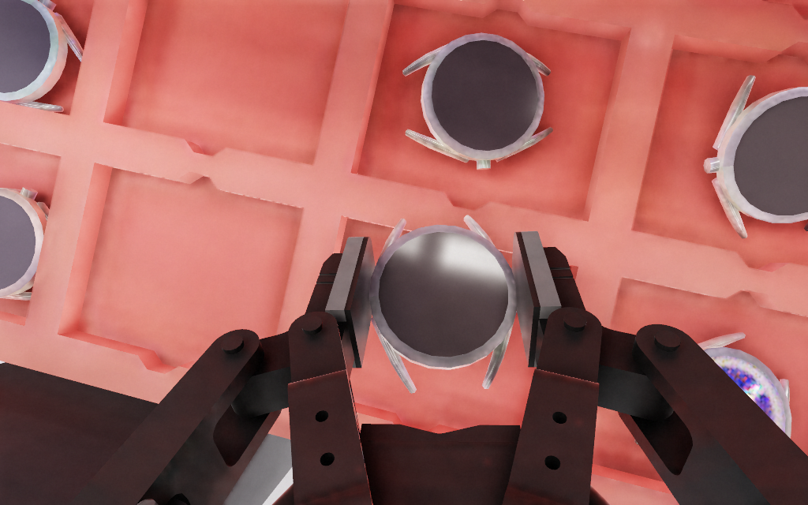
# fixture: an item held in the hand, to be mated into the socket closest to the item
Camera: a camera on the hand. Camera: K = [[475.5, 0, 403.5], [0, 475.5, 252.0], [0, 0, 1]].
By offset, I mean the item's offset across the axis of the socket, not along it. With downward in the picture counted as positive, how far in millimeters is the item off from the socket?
-14.7 mm
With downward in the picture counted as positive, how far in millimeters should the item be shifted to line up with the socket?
+14.7 mm
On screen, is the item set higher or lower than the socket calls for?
higher
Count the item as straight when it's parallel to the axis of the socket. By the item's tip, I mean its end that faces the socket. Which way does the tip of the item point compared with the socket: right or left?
Left
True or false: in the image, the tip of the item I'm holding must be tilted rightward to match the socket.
True
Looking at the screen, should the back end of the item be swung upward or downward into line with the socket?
downward
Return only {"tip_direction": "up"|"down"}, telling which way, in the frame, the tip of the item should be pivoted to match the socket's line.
{"tip_direction": "up"}
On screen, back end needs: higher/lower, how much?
Lower, 20.2°
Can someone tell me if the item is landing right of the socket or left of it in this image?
It's landing right of it.
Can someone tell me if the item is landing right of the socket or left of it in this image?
It's landing right of it.
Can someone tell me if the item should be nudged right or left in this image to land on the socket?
It should be nudged left.
